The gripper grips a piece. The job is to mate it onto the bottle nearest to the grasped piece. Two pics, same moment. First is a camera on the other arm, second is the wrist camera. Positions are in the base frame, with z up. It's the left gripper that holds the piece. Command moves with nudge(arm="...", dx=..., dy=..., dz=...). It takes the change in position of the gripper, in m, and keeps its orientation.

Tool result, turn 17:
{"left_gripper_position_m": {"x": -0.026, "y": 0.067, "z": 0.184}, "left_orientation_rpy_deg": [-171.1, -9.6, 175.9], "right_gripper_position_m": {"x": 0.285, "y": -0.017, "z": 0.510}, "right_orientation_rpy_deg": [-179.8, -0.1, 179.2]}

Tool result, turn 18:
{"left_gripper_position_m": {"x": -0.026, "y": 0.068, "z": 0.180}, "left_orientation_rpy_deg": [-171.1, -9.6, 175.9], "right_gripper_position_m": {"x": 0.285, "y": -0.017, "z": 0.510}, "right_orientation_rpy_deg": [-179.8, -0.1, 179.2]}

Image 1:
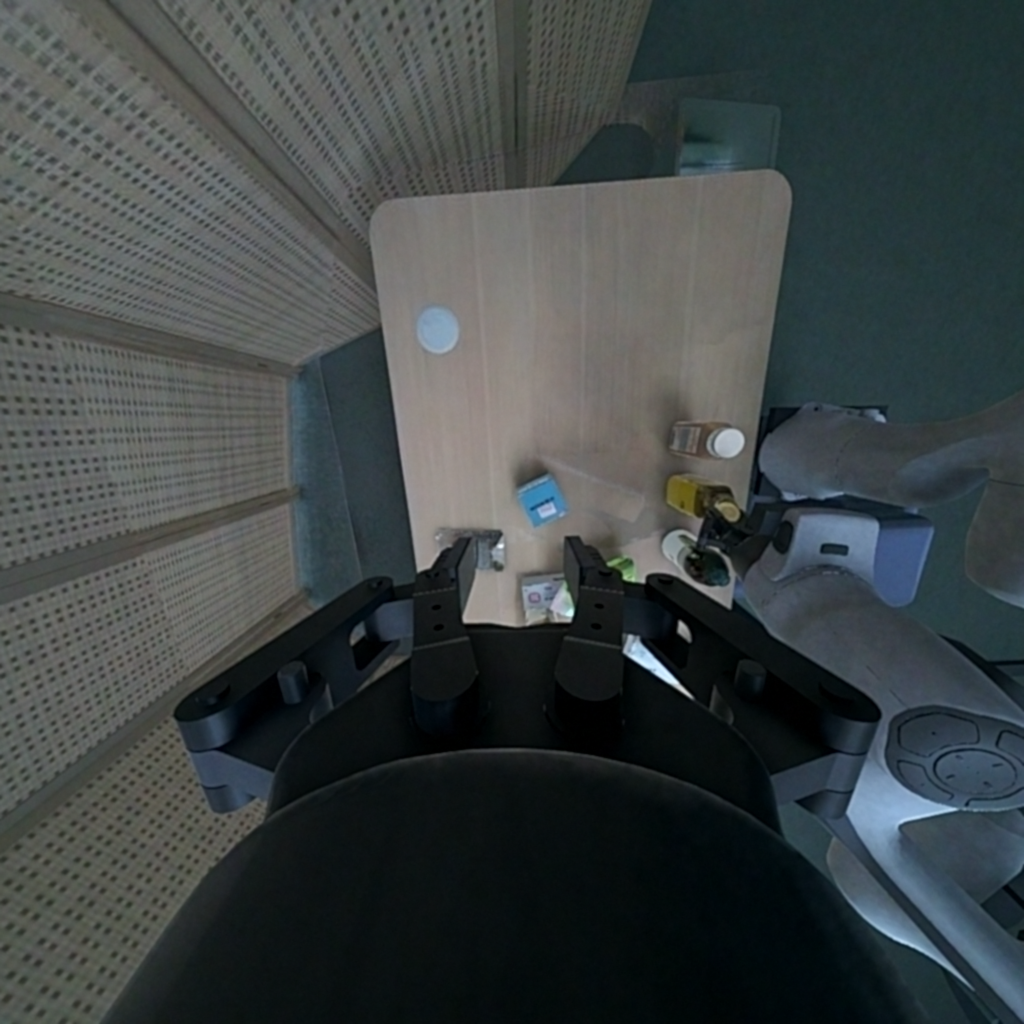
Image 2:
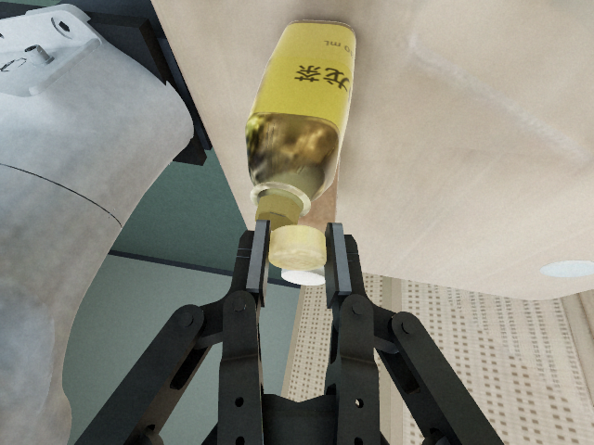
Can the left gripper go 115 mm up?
nudge(arm="left", dx=0.000, dy=0.000, dz=0.115)
